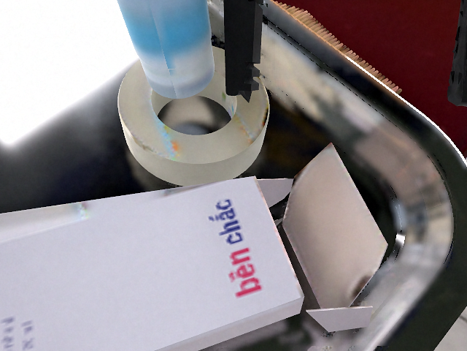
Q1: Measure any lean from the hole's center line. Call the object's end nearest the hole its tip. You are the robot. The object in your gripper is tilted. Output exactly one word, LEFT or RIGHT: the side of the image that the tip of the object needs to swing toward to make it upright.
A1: LEFT

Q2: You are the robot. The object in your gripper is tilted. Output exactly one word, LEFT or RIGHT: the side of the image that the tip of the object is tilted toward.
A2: RIGHT

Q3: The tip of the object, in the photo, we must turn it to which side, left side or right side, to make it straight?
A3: left

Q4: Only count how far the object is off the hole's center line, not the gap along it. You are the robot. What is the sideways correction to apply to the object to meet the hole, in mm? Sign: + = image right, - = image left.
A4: +4.0 mm

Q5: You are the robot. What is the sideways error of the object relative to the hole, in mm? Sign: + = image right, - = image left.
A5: -4.0 mm

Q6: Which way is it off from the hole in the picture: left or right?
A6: Left

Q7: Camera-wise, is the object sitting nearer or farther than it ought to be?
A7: farther

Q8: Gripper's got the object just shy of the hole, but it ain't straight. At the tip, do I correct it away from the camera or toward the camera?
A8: Toward

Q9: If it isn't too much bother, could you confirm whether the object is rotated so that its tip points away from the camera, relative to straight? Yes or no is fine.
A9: Yes
